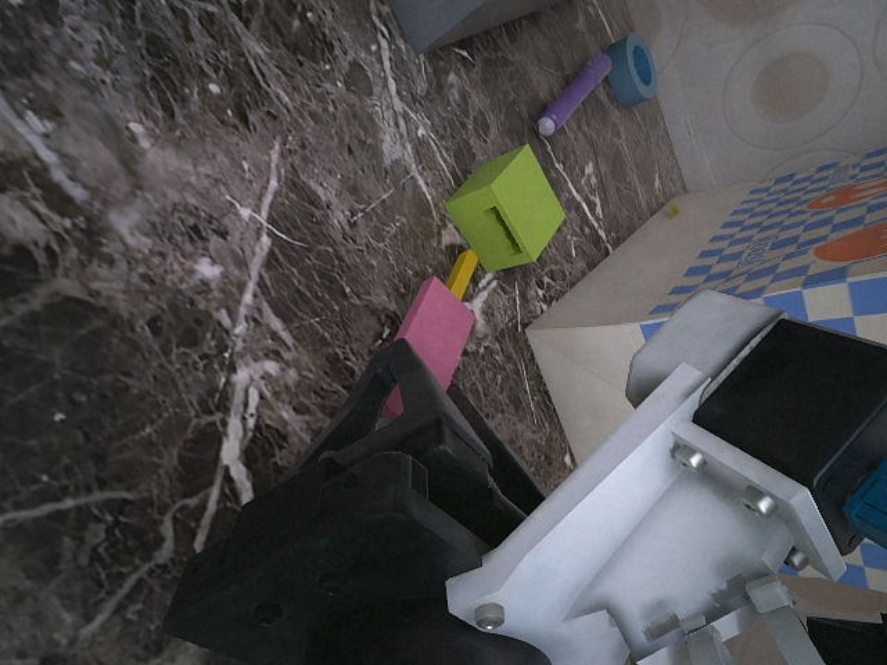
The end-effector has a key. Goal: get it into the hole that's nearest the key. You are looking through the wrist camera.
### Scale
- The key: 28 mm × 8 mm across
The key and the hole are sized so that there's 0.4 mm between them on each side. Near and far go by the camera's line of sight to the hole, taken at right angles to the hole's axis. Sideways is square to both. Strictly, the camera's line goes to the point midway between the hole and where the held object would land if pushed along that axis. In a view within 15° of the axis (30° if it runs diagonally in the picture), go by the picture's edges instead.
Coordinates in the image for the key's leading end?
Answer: (470, 253)
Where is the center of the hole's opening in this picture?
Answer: (503, 232)
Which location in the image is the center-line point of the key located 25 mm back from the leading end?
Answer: (454, 289)
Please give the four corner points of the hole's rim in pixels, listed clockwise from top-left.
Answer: (482, 210), (495, 205), (523, 253), (509, 256)
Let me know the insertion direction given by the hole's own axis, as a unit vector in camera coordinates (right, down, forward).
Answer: [0.50, -0.67, 0.55]
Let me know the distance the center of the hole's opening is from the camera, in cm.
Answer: 25.9 cm
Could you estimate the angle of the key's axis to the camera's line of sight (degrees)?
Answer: 45
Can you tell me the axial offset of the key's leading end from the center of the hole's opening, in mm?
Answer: 23.9
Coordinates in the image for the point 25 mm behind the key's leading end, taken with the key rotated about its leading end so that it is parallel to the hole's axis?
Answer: (444, 284)
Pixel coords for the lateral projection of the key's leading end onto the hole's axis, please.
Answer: (481, 259)
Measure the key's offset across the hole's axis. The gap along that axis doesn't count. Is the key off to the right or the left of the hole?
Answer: It's off to the left.
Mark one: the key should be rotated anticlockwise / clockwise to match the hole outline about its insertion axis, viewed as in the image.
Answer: clockwise
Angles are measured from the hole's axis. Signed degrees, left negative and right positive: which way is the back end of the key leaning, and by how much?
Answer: +11°
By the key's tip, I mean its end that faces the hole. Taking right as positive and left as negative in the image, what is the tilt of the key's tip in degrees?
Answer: -11°
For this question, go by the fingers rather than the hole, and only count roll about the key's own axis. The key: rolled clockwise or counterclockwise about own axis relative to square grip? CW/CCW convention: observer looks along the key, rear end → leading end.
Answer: Counterclockwise
